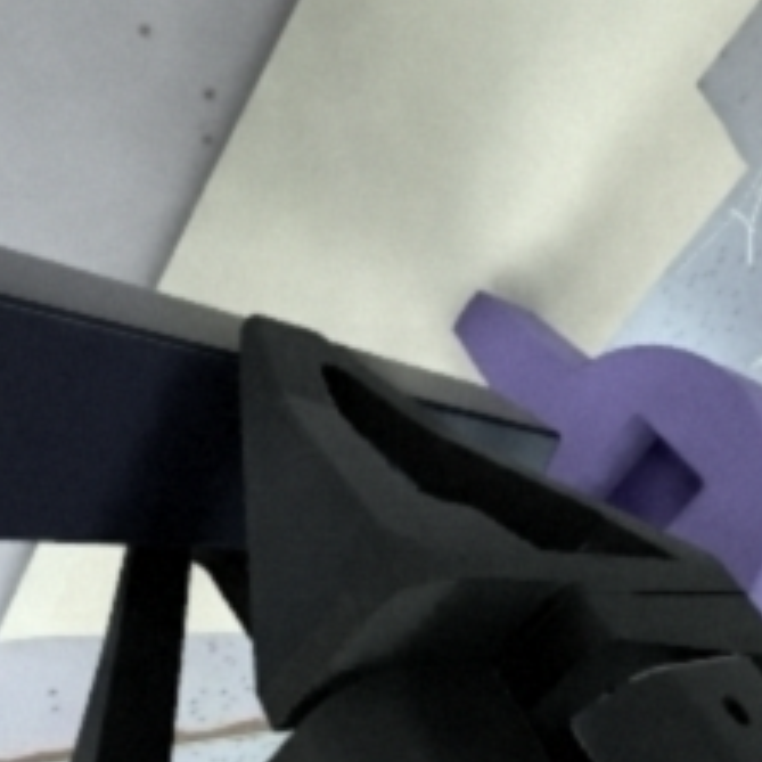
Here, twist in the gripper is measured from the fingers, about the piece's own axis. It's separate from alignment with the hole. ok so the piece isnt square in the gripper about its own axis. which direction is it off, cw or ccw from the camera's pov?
ccw
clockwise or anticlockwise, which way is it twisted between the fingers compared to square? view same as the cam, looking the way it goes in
anticlockwise
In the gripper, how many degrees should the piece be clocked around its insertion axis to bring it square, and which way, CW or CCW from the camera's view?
15° CW
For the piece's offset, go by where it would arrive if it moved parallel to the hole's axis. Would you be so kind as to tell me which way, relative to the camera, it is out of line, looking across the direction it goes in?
Away from the camera
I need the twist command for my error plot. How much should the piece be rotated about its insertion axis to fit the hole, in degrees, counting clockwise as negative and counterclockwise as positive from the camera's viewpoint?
-13°
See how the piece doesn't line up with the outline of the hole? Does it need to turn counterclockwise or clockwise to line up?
clockwise
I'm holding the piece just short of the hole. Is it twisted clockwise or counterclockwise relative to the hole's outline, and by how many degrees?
Counterclockwise, 13 degrees.
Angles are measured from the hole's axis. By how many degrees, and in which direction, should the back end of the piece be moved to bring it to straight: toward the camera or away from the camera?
3°, away from the camera
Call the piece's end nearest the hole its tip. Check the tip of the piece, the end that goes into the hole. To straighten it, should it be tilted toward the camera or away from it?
Toward the camera
